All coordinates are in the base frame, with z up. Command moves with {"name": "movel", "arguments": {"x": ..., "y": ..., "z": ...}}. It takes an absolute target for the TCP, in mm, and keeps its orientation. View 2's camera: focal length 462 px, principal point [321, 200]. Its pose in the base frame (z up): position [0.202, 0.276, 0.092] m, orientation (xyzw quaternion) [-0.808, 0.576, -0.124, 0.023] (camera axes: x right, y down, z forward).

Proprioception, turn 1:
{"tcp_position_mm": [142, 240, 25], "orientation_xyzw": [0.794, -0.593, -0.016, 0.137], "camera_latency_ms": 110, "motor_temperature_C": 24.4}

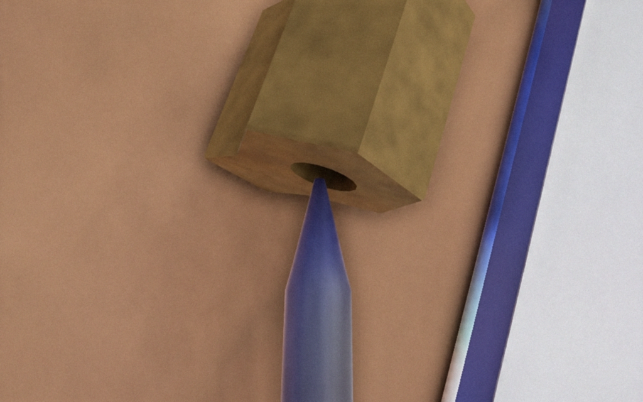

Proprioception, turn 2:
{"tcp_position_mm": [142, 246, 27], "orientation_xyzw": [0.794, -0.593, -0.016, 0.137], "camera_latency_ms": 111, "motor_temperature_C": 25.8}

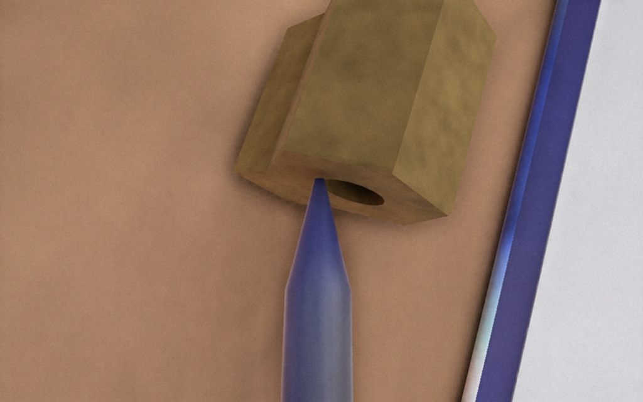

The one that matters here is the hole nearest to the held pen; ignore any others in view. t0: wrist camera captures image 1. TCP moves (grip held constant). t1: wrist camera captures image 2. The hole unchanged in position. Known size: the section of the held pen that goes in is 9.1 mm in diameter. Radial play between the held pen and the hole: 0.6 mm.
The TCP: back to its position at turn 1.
{"name": "movel", "arguments": {"x": 142, "y": 240, "z": 25}}
